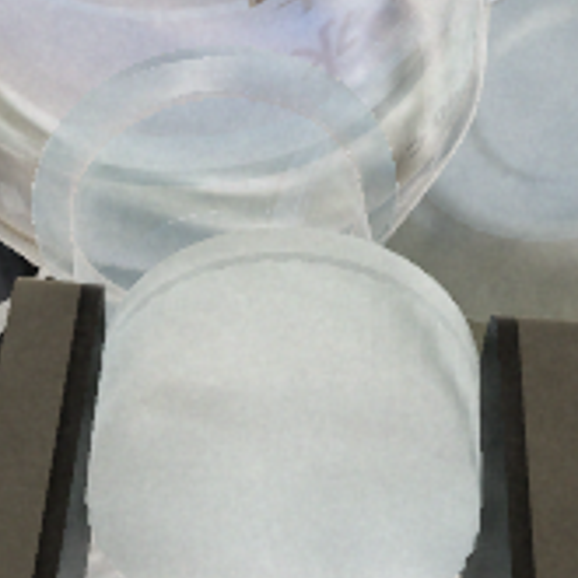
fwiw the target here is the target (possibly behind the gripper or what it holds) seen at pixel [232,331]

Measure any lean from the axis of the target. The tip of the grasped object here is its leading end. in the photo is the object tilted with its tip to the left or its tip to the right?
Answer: right
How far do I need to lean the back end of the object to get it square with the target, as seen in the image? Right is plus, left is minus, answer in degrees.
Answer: 9°
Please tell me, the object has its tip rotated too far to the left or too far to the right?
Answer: Too far to the right.
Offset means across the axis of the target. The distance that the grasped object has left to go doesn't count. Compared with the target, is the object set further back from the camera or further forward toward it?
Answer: Further back
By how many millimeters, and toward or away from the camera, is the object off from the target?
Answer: 3 mm away from the camera.
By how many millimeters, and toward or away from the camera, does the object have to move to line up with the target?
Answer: 3 mm toward the camera.
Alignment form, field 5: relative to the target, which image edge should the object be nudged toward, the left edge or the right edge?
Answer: Left edge
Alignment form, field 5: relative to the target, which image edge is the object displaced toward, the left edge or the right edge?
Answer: Right edge
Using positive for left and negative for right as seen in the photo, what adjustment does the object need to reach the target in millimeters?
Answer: +4 mm
